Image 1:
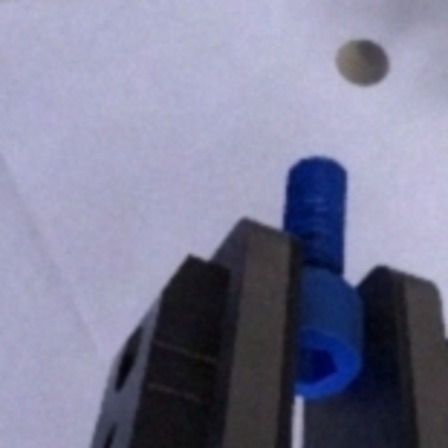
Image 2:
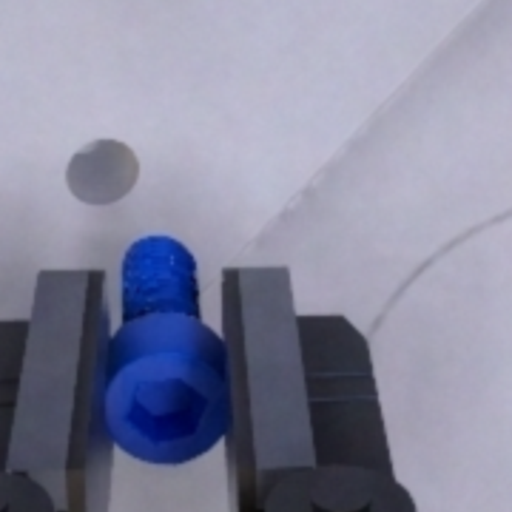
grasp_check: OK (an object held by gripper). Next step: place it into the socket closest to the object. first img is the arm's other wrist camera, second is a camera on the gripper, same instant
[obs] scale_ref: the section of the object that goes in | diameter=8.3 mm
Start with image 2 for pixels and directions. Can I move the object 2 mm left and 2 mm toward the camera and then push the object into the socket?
Not yet. That move goes the wrong way. Tilt the object's back end 9° right and 6° away from the camera, pivoting on its leading end. Move the object 2 mm left and 2 mm away from the camera. Then guide it straight in.
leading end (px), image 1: (317, 174)
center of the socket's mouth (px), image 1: (362, 63)
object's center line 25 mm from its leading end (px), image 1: (304, 339)
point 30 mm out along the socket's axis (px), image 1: (329, 180)
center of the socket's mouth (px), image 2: (103, 173)
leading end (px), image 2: (158, 267)
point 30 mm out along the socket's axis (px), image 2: (154, 301)
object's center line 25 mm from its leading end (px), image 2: (167, 390)
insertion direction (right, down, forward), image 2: [-0.22, -0.38, 0.90]
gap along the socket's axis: 27 mm
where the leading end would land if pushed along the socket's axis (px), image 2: (111, 153)
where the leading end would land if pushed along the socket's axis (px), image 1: (349, 70)
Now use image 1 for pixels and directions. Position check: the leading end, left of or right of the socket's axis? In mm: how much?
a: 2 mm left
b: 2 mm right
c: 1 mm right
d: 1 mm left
a
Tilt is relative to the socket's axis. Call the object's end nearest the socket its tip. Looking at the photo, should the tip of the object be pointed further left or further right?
It should be pointed further right.
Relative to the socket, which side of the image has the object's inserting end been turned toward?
Left
